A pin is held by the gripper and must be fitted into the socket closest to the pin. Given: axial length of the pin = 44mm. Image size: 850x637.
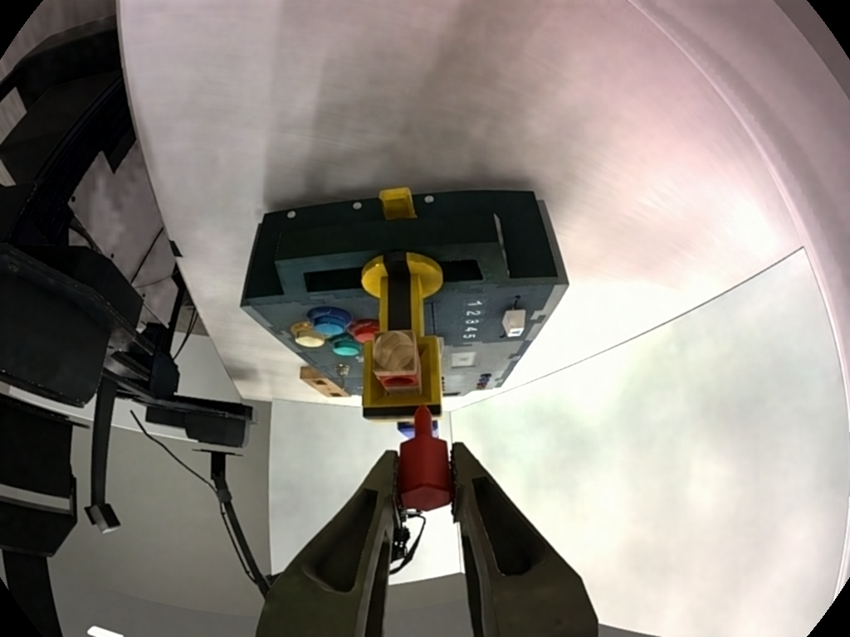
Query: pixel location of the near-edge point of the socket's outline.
[398, 377]

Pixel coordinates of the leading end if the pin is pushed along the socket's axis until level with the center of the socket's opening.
[421, 382]

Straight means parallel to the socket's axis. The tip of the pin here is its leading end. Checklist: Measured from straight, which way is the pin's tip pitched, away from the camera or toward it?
The tip is pitched 36° away from the camera.

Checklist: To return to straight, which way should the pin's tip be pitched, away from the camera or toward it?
The tip should be pitched 36° toward the camera.

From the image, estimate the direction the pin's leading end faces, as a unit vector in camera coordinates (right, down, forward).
[-0.03, -0.50, 0.87]

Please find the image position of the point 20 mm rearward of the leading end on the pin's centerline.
[423, 444]

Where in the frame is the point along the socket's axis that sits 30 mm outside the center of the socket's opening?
[400, 454]

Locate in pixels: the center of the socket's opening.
[398, 381]

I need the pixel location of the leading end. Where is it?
[422, 407]
